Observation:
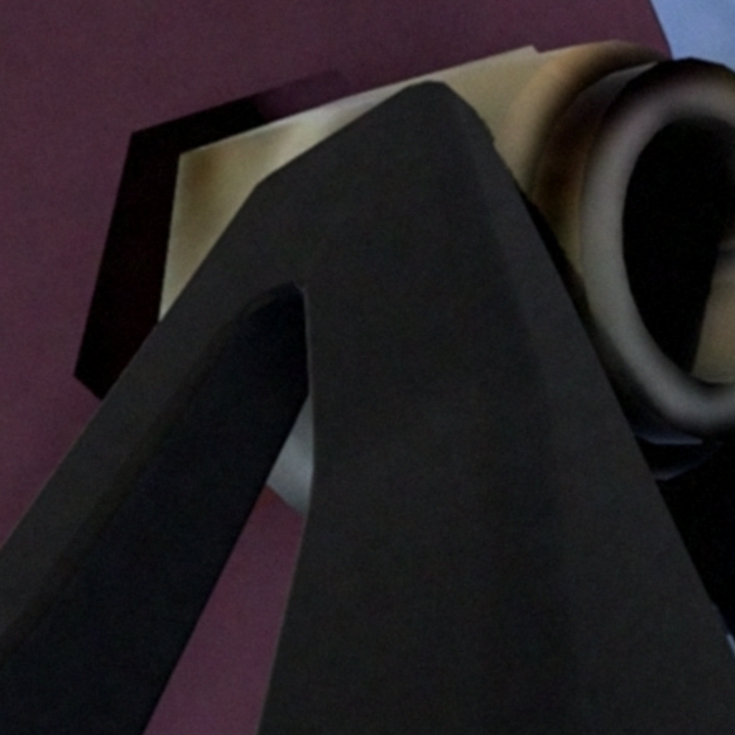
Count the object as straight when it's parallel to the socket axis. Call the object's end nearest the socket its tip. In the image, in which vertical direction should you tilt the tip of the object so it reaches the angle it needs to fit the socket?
Up

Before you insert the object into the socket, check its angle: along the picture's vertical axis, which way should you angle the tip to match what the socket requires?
Up

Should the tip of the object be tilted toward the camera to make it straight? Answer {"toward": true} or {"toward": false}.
{"toward": false}

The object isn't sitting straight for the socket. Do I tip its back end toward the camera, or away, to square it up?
Toward
